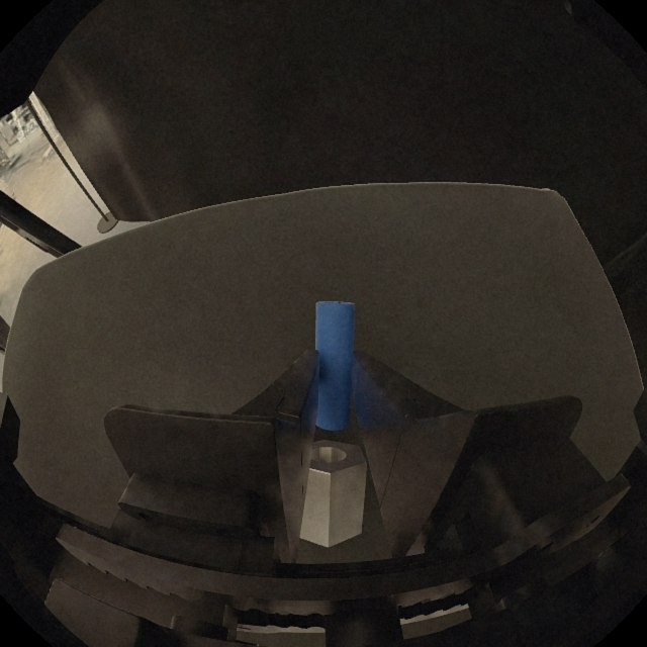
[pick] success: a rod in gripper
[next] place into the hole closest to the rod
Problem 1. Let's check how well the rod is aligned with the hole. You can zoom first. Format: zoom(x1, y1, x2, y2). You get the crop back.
zoom(210, 280, 470, 540)
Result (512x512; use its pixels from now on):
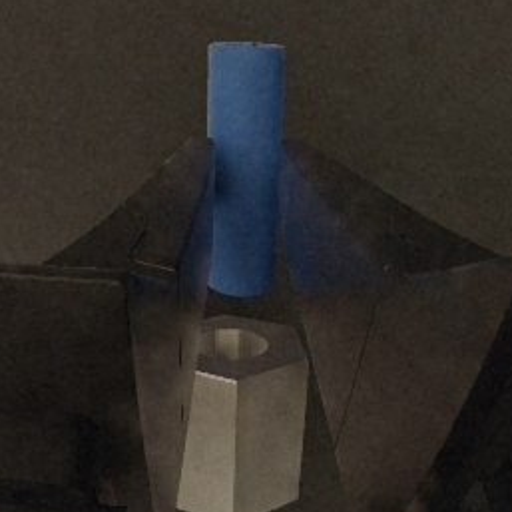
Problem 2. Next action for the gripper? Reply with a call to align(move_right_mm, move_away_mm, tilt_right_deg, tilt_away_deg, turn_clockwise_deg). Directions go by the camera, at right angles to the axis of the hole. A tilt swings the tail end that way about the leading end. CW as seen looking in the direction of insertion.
align(-1.9, 1.7, 0, 9, 0)
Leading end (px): x=241, y=284
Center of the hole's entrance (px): x=230, y=343
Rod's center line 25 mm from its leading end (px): x=244, y=173
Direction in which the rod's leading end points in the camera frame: [-0.02, 0.99, 0.15]
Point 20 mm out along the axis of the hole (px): x=232, y=259
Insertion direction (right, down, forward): [-0.02, 1.00, -0.02]
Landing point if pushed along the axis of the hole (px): x=239, y=346
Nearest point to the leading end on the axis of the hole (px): x=232, y=281
